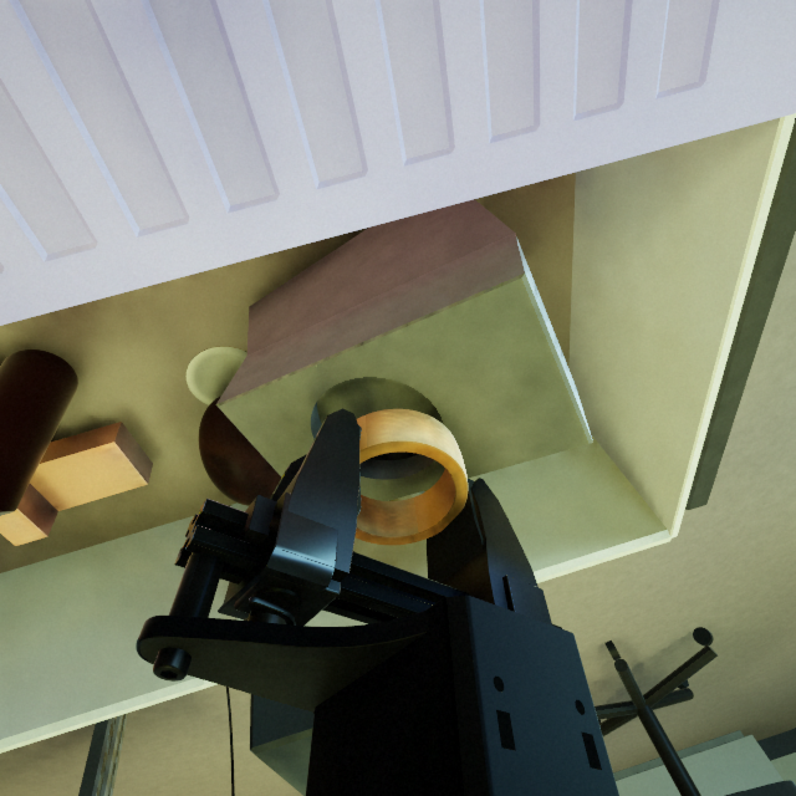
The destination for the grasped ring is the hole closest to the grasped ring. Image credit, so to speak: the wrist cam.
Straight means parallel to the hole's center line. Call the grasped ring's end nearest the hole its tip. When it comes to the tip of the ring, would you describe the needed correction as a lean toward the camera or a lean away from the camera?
Toward
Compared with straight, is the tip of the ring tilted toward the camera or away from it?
The tip is tilted 6° away from the camera.
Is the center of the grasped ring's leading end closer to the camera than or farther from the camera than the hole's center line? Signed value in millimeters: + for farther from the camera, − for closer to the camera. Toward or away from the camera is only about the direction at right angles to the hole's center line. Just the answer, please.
4.1
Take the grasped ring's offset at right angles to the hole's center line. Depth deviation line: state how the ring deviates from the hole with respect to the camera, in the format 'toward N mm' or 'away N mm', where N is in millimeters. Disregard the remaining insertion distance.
away 4.1 mm
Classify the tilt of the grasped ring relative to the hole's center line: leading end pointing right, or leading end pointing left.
left
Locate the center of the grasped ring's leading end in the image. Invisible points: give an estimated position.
(393, 462)
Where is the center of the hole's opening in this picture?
(377, 432)
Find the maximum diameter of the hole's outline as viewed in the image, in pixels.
135 px
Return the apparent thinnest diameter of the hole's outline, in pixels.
100 px
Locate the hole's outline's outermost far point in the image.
(369, 478)
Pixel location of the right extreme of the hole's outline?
(443, 444)
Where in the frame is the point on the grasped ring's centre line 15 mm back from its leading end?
(397, 497)
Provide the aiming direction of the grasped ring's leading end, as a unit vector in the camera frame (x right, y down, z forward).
[-0.08, -0.55, 0.83]
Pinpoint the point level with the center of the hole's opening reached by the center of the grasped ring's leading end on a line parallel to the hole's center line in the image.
(396, 445)
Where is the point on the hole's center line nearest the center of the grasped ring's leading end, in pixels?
(373, 449)
